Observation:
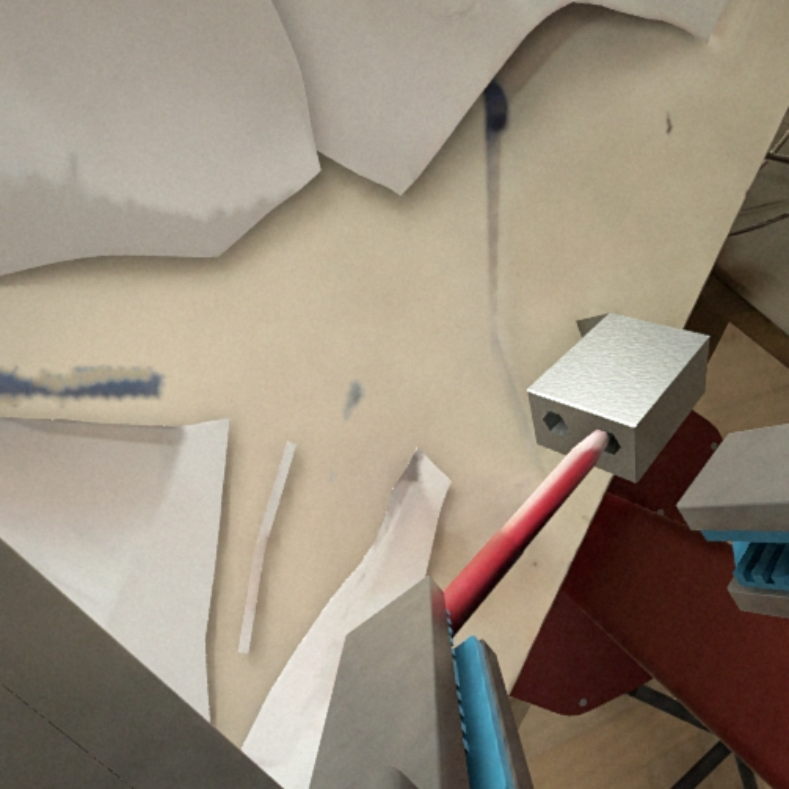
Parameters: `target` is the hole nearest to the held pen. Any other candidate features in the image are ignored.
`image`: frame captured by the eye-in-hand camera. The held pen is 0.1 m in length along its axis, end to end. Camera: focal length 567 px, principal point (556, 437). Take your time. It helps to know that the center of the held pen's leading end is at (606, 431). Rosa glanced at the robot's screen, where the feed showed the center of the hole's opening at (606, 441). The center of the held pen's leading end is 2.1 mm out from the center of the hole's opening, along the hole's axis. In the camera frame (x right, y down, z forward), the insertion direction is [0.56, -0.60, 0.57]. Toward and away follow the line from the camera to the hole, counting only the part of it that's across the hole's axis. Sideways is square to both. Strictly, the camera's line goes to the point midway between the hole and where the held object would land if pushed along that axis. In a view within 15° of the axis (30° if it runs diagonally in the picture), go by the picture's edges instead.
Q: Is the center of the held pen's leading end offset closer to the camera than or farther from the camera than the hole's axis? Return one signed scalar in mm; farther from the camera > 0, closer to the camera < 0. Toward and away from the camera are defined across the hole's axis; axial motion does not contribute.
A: -6.6

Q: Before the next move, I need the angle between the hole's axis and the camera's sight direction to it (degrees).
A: 52 degrees

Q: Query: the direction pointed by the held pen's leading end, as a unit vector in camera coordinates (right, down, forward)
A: [0.56, -0.59, 0.58]

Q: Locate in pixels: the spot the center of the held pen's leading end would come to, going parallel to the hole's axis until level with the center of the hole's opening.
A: (609, 427)

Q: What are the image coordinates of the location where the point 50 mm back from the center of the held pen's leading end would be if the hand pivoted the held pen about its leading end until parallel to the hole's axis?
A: (510, 542)
